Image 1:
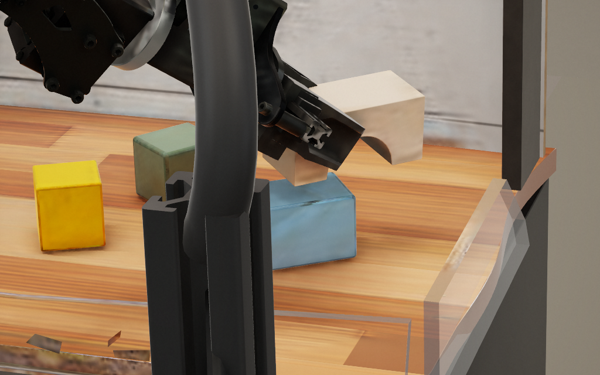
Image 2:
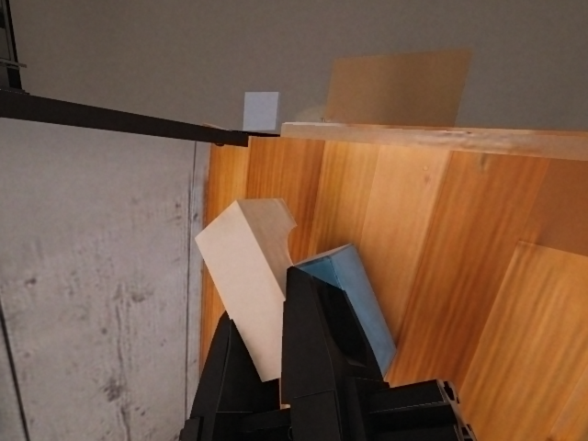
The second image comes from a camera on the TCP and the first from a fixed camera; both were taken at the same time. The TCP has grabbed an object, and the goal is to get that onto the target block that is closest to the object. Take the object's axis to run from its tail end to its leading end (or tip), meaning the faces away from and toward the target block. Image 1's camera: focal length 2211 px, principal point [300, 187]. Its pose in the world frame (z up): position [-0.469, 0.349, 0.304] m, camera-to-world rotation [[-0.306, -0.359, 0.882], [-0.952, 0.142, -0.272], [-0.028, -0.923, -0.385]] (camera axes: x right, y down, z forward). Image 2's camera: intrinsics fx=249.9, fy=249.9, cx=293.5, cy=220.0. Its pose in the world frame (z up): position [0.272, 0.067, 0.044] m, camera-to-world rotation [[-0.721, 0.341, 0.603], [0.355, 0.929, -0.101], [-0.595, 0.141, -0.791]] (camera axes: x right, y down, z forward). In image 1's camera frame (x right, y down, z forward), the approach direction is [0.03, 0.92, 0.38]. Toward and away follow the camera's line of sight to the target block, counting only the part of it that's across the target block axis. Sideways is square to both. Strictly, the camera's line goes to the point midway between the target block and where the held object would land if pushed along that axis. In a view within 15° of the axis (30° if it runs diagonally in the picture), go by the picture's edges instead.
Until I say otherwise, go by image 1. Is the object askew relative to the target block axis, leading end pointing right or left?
Left

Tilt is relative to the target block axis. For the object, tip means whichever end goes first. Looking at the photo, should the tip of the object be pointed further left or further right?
It should be pointed further right.

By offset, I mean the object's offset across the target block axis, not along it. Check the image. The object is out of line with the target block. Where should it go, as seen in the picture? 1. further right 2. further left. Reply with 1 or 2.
2

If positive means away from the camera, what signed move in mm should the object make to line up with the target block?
-9.1 mm

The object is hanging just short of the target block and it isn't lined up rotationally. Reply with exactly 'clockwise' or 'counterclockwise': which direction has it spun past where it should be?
counterclockwise

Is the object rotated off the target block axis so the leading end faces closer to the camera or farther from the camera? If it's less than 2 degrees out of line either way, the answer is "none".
Farther

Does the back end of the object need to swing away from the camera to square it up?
Yes
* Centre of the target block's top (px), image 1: [276, 193]
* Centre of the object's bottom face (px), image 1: [342, 158]
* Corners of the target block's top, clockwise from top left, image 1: [196, 190], [334, 170], [356, 195], [216, 216]
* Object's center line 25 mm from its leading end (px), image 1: [344, 104]
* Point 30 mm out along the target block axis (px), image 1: [274, 126]
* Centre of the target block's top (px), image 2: [327, 322]
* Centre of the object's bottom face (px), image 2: [291, 271]
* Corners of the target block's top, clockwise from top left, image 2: [283, 269], [328, 254], [381, 388], [326, 384]
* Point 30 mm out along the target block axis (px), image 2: [289, 359]
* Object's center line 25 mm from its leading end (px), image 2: [254, 288]
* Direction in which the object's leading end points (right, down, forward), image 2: [0.54, -0.09, 0.84]
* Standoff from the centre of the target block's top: 11.0 mm
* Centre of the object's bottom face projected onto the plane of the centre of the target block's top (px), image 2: [304, 264]
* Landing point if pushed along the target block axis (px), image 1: [343, 182]

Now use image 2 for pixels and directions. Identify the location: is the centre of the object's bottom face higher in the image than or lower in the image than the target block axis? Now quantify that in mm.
Higher, 28.3 mm

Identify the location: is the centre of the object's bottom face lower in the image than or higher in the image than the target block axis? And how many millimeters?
Higher, 28.3 mm
